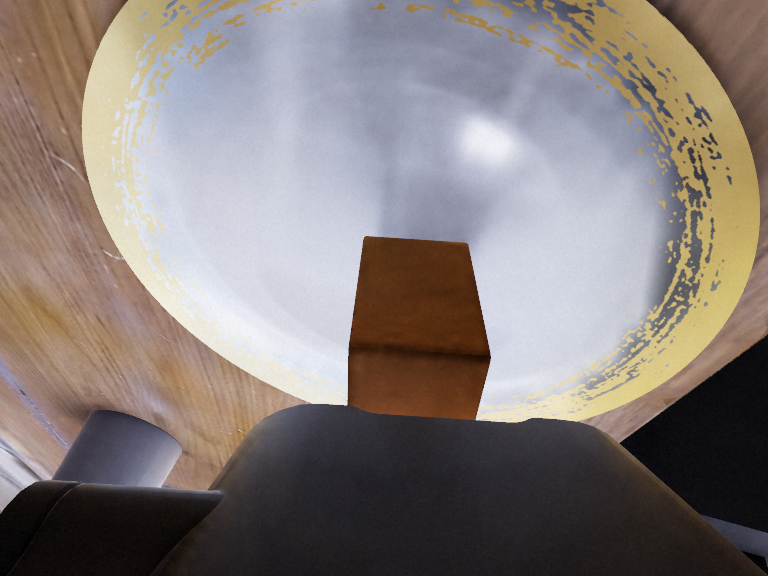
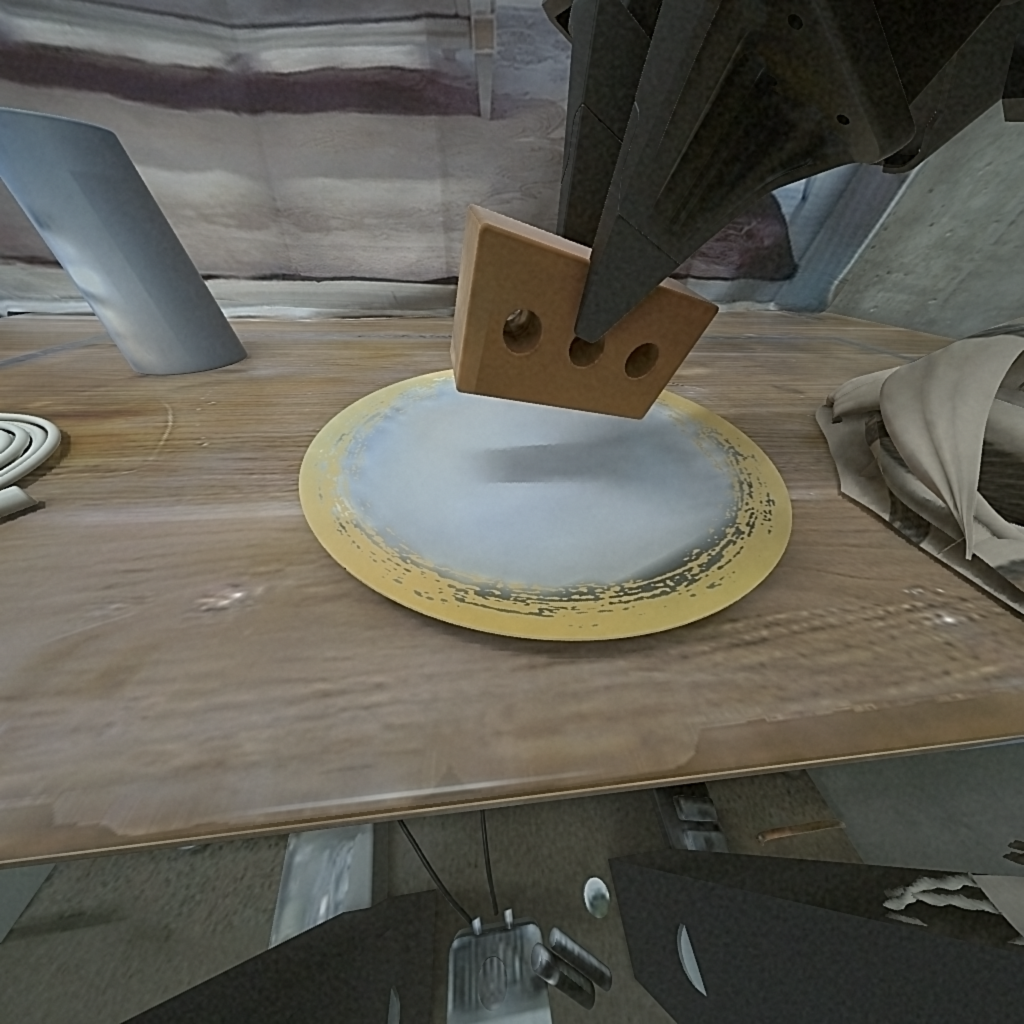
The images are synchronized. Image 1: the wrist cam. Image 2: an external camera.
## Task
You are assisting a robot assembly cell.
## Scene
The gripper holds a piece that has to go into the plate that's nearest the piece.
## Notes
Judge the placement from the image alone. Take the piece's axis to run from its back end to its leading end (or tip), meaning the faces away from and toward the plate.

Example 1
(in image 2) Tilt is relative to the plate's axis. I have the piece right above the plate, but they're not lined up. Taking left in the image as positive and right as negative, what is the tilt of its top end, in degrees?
-15°
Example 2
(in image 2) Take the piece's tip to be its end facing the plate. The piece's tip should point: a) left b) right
b
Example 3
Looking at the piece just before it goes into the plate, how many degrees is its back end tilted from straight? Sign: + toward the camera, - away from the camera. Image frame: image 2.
+5°
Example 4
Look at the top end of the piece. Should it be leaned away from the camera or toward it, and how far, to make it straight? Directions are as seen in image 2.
Away from the camera, 5 degrees
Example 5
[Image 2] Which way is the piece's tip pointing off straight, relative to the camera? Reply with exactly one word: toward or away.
away
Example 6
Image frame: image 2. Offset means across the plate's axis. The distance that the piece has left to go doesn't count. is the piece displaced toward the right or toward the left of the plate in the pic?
toward the right
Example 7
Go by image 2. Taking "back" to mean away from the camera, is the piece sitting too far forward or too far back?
too far forward
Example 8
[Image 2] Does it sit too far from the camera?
No.
